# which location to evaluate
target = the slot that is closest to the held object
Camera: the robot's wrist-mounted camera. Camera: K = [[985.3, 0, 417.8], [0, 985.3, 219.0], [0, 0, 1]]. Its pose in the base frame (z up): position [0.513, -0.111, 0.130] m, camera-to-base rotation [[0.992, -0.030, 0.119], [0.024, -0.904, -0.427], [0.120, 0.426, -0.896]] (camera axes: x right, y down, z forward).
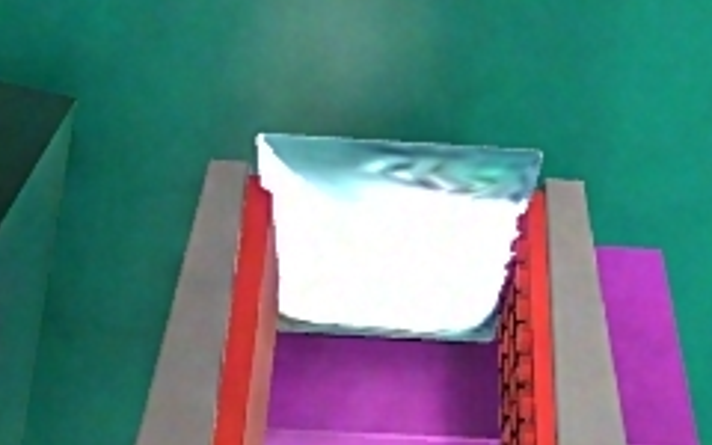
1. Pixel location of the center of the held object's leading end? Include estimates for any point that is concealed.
(385, 334)
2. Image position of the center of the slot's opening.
(386, 319)
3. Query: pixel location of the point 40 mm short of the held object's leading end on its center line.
(399, 166)
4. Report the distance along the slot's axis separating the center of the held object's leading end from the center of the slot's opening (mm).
1.6 mm
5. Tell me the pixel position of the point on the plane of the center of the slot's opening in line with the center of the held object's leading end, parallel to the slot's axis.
(384, 340)
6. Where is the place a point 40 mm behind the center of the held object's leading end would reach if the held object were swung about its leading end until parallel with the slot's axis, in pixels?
(400, 140)
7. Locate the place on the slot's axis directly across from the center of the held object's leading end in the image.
(387, 313)
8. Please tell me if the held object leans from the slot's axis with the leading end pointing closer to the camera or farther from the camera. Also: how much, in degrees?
Farther, 6°
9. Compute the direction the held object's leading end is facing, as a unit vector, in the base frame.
[0.01, -0.87, -0.49]
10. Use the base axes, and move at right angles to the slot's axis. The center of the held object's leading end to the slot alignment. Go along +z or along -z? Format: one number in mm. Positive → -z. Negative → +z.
3.6
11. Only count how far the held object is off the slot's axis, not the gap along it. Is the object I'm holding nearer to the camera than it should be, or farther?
It's nearer than it should be.
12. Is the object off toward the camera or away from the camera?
toward the camera
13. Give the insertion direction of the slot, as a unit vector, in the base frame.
[0.00, -0.92, -0.40]
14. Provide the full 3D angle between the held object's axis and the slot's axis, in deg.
6°
